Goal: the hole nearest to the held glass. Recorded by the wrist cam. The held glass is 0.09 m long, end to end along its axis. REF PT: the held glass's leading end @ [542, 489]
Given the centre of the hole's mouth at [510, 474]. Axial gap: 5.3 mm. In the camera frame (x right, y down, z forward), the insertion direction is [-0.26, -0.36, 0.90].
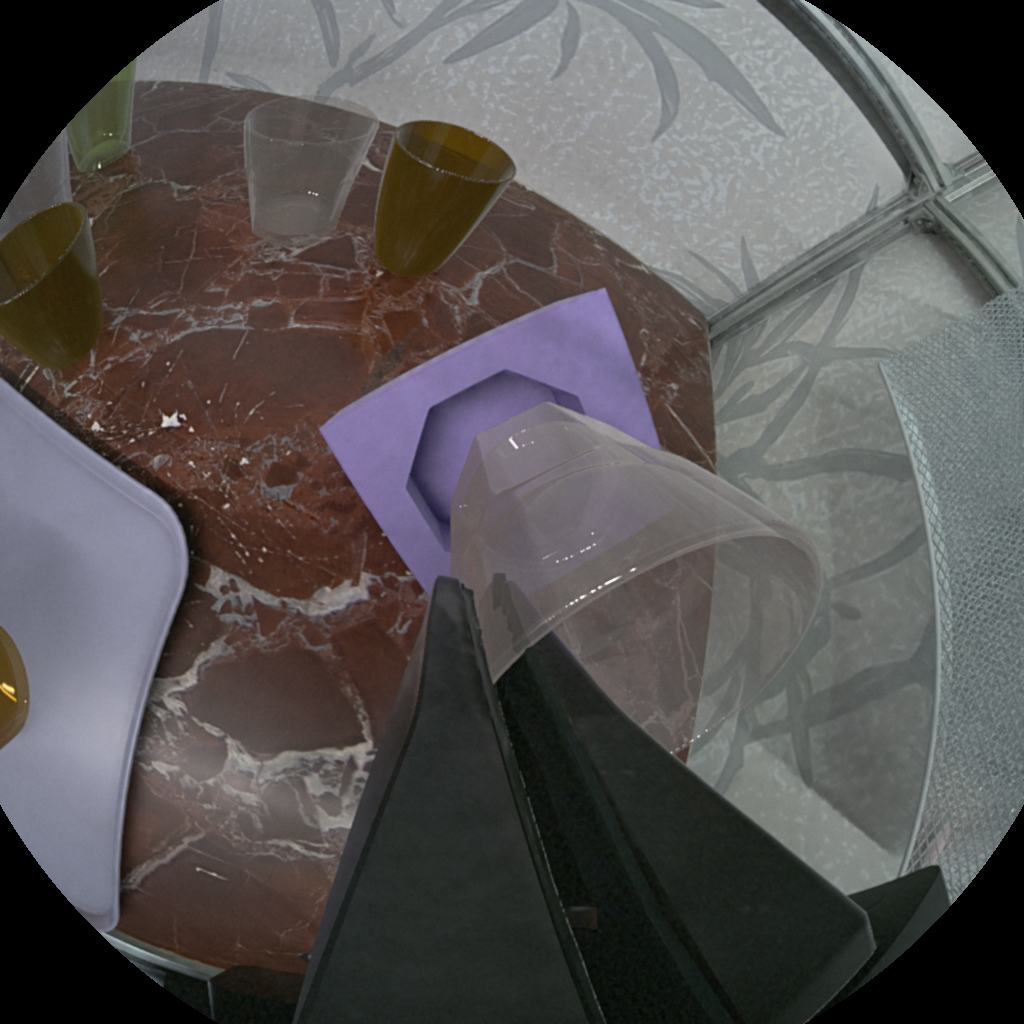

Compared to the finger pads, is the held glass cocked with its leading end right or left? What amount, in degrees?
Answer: Left, 2 degrees

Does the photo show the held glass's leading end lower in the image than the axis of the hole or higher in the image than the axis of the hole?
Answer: Lower

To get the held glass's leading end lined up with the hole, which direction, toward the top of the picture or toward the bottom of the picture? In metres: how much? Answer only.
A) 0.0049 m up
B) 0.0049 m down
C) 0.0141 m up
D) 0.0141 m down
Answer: A

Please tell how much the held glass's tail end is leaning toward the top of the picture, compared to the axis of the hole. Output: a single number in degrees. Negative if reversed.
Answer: -9

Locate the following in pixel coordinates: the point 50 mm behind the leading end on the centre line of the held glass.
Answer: [596, 577]

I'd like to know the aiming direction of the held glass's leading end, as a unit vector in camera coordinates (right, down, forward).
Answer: [-0.23, -0.51, 0.83]

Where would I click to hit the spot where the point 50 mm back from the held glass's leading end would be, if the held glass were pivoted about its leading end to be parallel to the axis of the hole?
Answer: [605, 551]

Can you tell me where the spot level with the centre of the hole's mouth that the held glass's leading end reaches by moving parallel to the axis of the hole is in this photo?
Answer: [537, 484]
